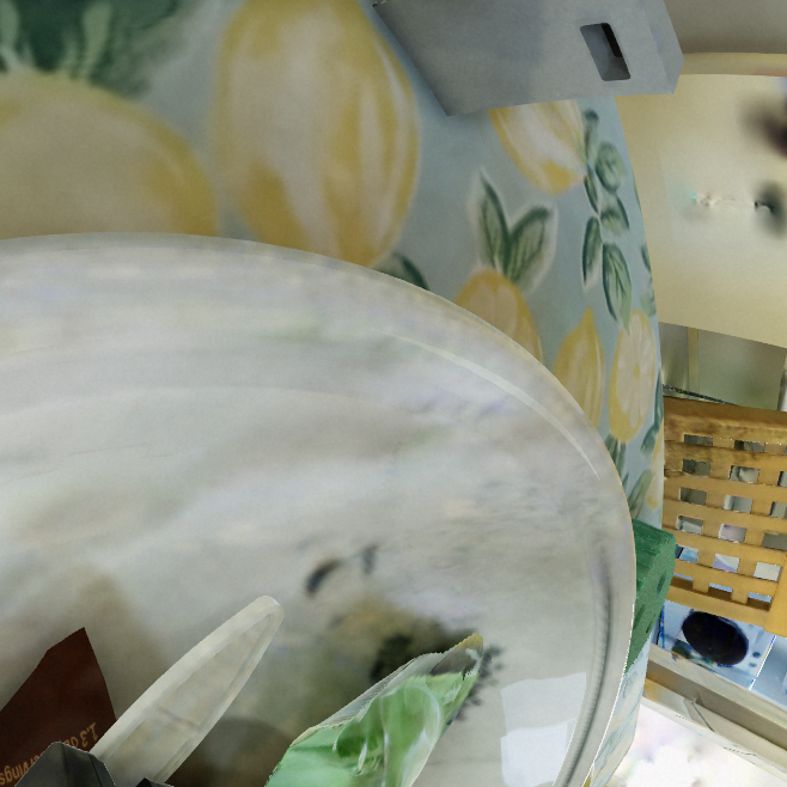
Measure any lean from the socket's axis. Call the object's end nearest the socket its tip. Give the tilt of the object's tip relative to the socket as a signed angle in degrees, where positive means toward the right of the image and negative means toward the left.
+8.4°
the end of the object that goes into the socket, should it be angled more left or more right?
left
